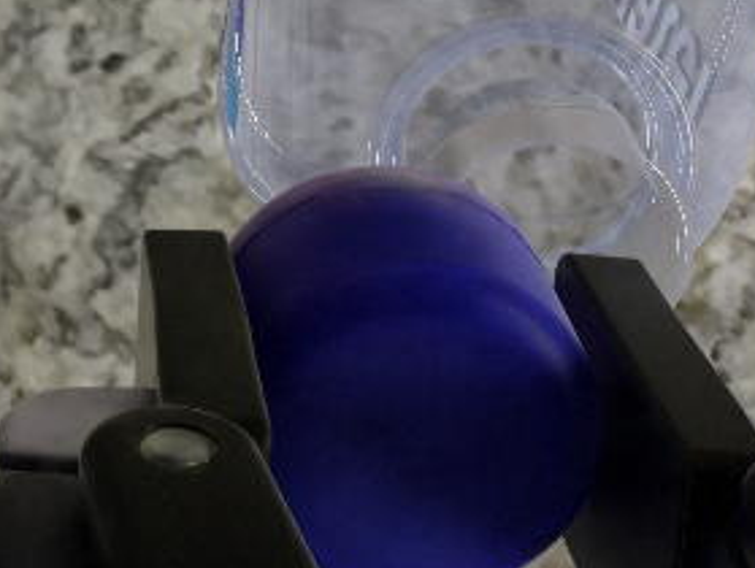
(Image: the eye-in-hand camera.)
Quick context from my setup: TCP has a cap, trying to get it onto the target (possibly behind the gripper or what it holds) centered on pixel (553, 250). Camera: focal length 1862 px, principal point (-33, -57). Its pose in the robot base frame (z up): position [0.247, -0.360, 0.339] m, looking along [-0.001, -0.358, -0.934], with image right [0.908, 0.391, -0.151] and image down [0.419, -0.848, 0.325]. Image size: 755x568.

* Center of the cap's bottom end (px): (375, 324)
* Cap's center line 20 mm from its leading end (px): (413, 441)
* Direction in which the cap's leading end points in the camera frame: [0.06, -0.26, 0.96]
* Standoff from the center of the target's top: 1.23 cm
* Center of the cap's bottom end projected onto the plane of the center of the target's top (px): (368, 258)

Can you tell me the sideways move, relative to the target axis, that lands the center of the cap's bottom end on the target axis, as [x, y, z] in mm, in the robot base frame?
[14.6, 8.8, 0.0]

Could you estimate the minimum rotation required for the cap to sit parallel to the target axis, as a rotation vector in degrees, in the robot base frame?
[6, -3, 0]

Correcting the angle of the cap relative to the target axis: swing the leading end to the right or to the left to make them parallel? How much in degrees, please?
Right, 6.0 degrees

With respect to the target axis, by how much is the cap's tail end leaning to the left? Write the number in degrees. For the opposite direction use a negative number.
-6.0

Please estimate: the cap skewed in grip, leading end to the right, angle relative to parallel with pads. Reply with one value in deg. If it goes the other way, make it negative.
0.3
